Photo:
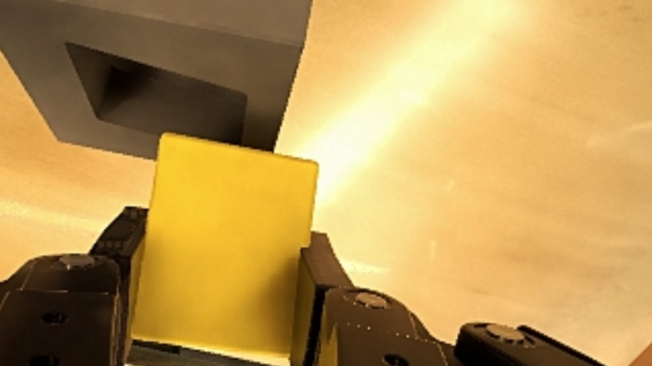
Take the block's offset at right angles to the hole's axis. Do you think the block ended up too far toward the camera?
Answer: No
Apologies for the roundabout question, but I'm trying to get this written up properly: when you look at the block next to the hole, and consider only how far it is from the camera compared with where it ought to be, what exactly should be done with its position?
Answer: Move it closer to the camera
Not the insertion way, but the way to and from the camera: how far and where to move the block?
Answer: 9.1 mm closer to the camera
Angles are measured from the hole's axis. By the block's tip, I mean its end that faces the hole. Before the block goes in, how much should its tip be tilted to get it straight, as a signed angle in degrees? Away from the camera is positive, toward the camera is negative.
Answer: +8.6°
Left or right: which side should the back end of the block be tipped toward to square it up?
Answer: Left
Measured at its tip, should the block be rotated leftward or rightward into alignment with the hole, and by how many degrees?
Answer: Rightward, 3.8°
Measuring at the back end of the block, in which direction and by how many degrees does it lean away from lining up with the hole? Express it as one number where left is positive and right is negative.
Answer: -3.8°
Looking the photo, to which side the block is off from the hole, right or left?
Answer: Right
